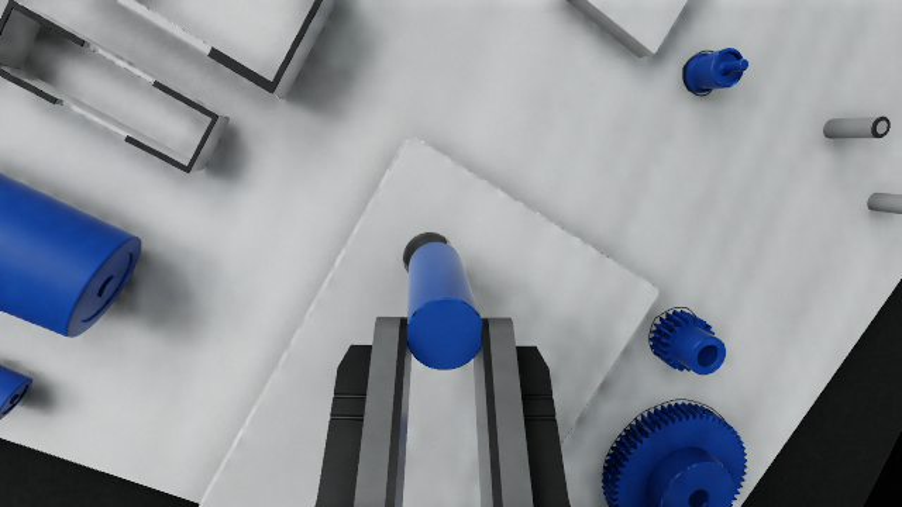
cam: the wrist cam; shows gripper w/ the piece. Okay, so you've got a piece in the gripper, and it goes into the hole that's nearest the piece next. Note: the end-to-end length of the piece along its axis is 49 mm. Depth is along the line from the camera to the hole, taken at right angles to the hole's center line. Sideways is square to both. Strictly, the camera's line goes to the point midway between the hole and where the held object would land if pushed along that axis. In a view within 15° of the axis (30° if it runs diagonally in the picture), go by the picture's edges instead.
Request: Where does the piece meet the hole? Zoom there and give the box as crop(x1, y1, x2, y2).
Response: crop(360, 190, 510, 340)
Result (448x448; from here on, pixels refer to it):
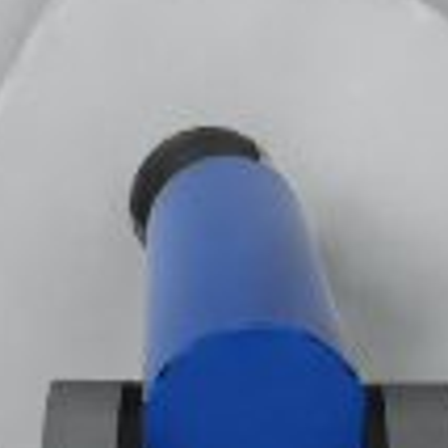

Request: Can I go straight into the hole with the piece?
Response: No. Tilt the piece's rear end 6.5° right, pivoting on its leading end. Then guide it straight in.
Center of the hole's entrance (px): (208, 203)
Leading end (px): (226, 231)
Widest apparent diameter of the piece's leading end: 158 px
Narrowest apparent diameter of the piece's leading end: 151 px
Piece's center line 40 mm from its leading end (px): (248, 384)
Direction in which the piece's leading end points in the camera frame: [-0.07, -0.25, 0.96]
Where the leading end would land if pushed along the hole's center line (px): (209, 203)
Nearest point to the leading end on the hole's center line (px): (224, 231)
